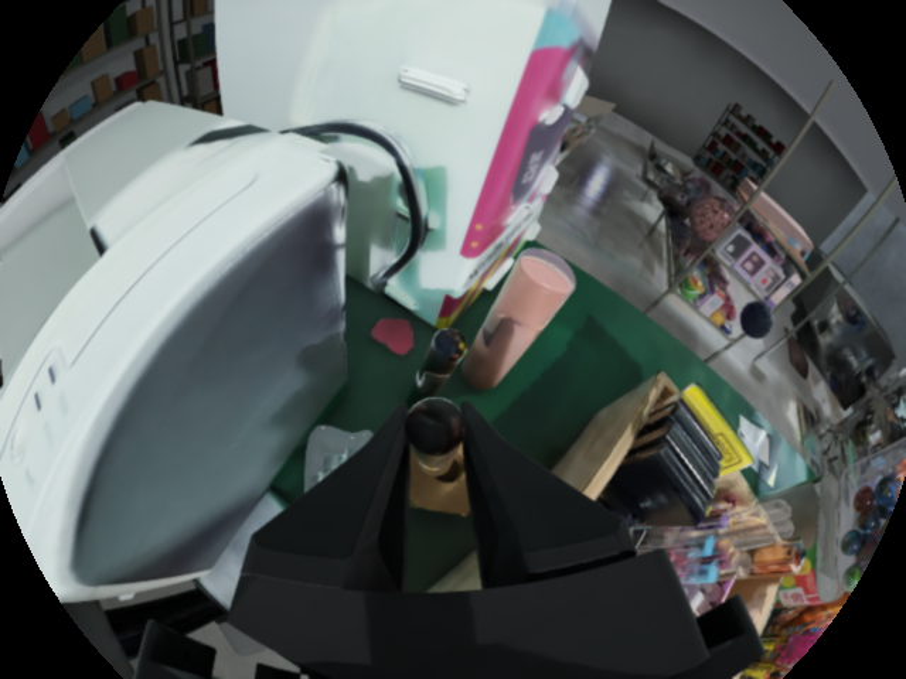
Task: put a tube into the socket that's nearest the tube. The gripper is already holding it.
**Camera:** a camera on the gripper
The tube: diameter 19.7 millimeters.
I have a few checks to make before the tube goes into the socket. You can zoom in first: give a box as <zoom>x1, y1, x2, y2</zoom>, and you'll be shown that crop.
<zoom>360, 390, 510, 540</zoom>
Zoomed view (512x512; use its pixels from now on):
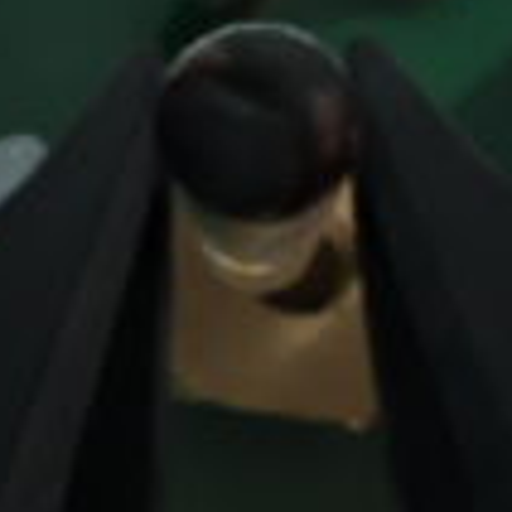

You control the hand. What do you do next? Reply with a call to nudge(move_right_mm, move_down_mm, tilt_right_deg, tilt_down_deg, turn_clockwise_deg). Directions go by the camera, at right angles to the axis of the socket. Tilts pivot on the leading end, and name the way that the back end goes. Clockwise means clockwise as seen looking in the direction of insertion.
nudge(11.8, -0.4, 9, -3, 0)
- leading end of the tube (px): (258, 239)
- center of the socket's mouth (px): (300, 256)
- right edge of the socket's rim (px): (359, 258)
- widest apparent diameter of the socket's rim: 121 px
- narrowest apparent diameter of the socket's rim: 115 px
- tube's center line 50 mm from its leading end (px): (258, 196)
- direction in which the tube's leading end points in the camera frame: [-0.05, 0.47, 0.88]
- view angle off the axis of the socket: 14°
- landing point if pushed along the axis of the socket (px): (241, 256)
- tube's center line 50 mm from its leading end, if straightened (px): (314, 179)
